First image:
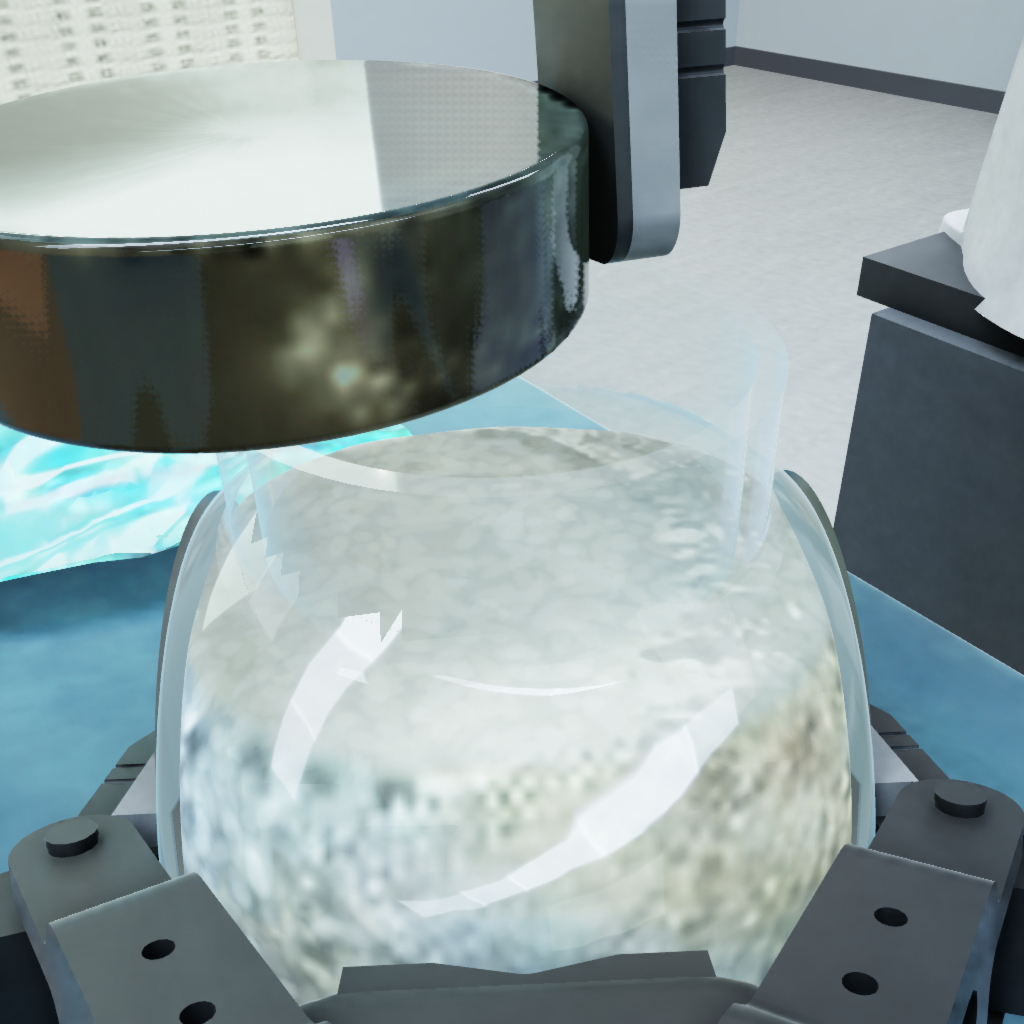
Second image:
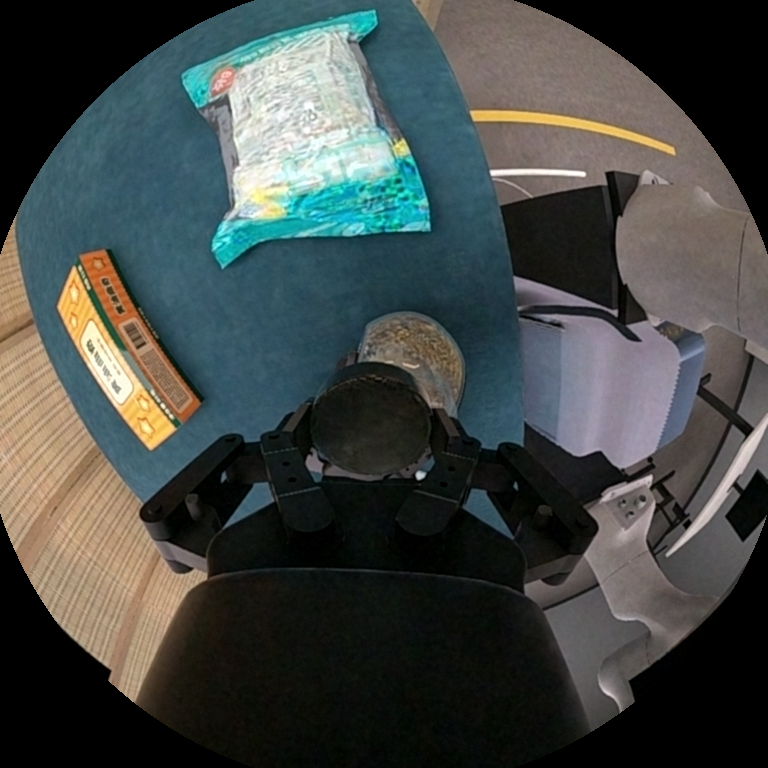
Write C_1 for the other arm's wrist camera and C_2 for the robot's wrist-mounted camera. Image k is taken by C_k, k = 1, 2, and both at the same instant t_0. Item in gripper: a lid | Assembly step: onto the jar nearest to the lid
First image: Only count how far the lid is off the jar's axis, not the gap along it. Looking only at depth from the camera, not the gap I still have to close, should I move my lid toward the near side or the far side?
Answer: Toward the near side.
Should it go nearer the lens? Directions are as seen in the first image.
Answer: Yes
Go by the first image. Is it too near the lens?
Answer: No
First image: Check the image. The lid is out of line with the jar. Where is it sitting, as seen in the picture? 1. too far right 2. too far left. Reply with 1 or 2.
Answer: 2
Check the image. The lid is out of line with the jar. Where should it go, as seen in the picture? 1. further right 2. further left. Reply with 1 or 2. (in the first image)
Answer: 1
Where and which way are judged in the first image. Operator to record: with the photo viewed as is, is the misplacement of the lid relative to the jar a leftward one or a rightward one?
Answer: Leftward
